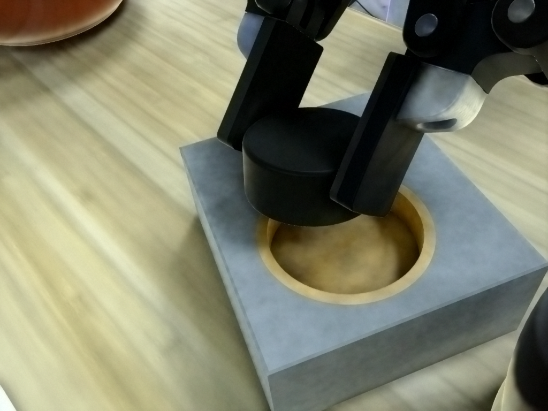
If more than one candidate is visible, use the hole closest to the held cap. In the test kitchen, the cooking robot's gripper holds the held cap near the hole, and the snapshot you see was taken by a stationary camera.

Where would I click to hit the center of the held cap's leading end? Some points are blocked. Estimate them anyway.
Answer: (310,186)
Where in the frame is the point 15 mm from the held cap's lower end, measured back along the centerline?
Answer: (311,141)
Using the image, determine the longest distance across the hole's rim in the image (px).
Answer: 157 px
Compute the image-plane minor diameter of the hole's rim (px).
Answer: 118 px
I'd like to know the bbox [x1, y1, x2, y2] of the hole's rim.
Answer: [266, 175, 424, 293]
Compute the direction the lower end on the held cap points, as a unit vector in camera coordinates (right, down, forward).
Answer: [0.03, 0.80, 0.59]
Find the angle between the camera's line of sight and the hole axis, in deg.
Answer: 41°
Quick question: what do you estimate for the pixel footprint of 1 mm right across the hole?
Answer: 3.6
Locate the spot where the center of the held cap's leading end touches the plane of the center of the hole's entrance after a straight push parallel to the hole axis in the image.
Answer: (311,197)
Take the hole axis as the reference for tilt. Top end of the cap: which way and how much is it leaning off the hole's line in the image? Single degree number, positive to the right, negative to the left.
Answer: 2°
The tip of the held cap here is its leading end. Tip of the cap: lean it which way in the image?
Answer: Right
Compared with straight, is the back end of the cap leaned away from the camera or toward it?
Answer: Away from the camera
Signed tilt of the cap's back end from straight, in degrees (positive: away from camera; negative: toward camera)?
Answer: +10°
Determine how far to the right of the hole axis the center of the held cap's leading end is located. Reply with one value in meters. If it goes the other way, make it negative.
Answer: -0.009
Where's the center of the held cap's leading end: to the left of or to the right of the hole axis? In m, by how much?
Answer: left, 0.009 m
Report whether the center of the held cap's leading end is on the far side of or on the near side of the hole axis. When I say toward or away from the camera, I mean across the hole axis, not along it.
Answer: far side
